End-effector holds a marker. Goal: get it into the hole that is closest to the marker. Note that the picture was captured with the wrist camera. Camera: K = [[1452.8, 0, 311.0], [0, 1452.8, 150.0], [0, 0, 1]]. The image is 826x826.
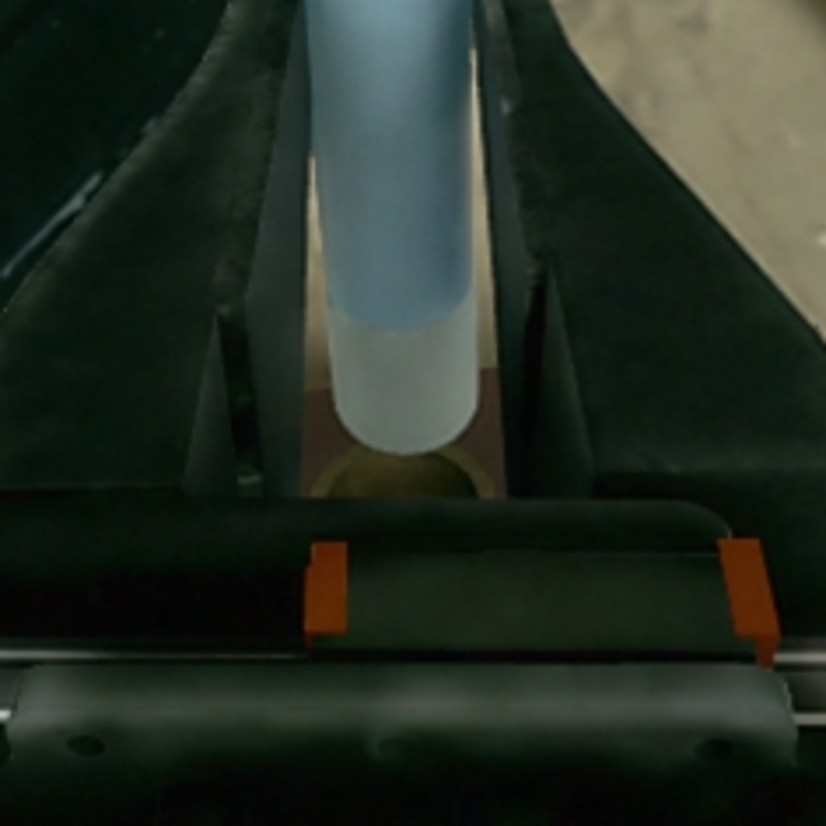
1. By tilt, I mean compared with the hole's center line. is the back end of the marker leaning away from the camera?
no
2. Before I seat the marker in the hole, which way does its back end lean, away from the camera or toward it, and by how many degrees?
Toward the camera, by 4.3 degrees.
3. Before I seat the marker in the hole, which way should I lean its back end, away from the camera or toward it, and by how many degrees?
Away from the camera, by 4.3 degrees.
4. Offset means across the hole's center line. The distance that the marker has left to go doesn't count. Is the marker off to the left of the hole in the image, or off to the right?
It's off to the right.
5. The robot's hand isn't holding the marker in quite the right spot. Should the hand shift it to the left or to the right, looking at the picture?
It should shift it to the left.
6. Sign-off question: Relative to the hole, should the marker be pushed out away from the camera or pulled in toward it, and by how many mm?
In toward the camera, 2 mm
